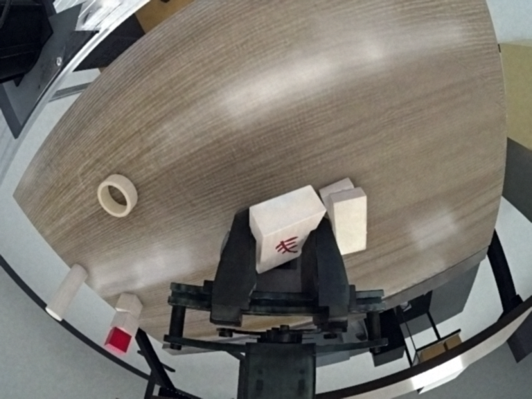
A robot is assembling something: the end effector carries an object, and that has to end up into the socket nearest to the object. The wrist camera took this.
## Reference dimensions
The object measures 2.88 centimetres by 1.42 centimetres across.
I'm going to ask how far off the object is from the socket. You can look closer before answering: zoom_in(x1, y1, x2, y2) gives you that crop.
zoom_in(210, 180, 330, 300)
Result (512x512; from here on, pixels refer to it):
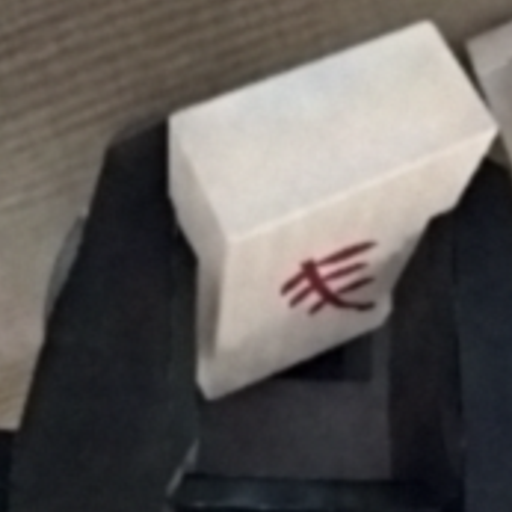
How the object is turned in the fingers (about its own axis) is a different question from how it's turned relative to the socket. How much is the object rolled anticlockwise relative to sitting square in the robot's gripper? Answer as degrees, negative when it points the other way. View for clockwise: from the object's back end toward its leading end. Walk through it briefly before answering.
Across its leading end, its midline runs from (187, 359) to (363, 283)
Square in the fingers, that would run from (178, 315) to (374, 325)
So it's rolled about 27° anticlockwise
Answer: 27
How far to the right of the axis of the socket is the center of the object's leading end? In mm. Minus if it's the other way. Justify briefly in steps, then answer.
Leading end at (277, 321), socket at (263, 319)
Gap along the axis ≈ 1.7 mm
Pushed straight in, it lands at (276, 325)
Its miss has a component of 13.2 px to the right
Scale that way ≈ 6.76 px/mm
Offset = 13.2 / 6.76 = 2.0 mm
Answer: 2.0
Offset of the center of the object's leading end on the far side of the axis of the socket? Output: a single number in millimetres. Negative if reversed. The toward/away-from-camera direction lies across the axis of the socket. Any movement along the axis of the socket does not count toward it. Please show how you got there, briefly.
Leading end at (277, 321), socket at (263, 319)
Gap along the axis ≈ 1.7 mm
Pushed straight in, it lands at (276, 325)
Its miss has a component of 1.7 px nearer to the camera
Scale that way ≈ 6.35 px/mm
Offset = 1.7 / 6.35 = 0.3 mm
Answer: -0.3
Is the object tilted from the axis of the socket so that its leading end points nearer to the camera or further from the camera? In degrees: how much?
1° further
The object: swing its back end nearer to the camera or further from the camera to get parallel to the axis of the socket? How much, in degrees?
1° further
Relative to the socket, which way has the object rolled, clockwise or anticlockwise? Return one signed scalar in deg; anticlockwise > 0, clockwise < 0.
28
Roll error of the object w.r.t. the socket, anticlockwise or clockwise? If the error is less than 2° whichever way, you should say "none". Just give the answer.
Anticlockwise
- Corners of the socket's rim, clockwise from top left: (158, 256), (371, 270), (372, 383), (148, 369)
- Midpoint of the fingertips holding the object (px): (305, 180)
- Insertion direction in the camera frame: [-0.07, 0.53, 0.85]
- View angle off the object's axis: 19°
